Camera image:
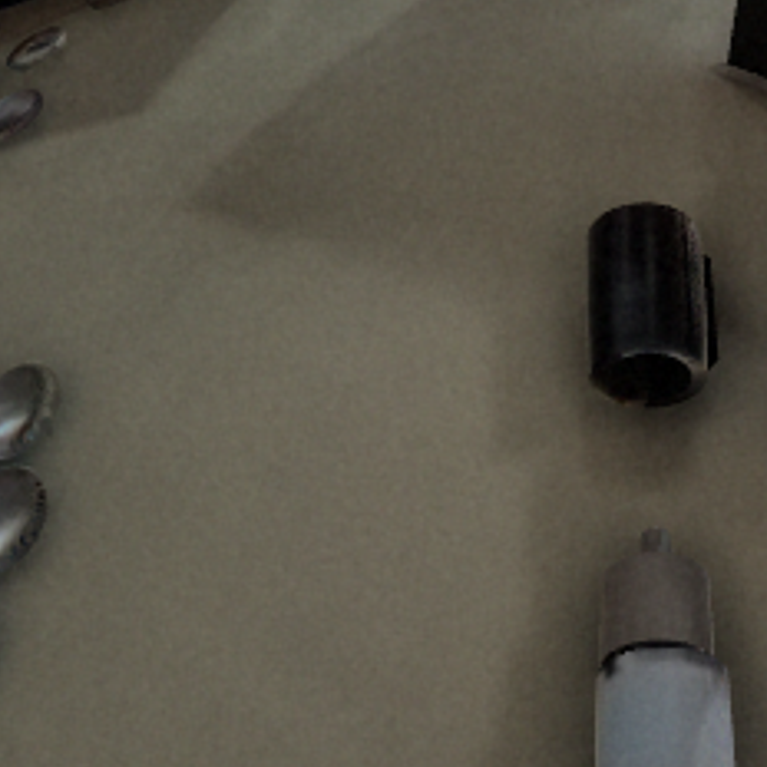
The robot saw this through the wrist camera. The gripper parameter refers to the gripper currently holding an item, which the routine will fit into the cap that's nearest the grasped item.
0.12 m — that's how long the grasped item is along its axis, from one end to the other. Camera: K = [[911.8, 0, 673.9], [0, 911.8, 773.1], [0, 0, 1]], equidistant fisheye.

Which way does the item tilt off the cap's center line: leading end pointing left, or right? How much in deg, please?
0°

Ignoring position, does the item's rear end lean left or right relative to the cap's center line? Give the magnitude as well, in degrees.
0°

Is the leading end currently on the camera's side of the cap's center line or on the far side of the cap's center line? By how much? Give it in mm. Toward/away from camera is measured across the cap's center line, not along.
2.7 mm to the far side

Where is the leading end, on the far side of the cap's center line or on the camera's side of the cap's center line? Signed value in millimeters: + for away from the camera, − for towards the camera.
2.7

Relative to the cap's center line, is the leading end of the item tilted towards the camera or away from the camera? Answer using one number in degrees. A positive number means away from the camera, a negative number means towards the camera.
10

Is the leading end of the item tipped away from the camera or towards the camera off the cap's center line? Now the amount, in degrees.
10° away

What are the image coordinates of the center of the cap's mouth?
(648, 378)

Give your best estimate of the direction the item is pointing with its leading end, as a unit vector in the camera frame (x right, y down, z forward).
[-0.03, -0.94, 0.35]

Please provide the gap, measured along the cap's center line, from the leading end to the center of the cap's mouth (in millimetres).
26.2

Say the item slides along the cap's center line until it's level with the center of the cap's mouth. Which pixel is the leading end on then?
(650, 387)

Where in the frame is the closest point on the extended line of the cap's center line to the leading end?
(652, 522)
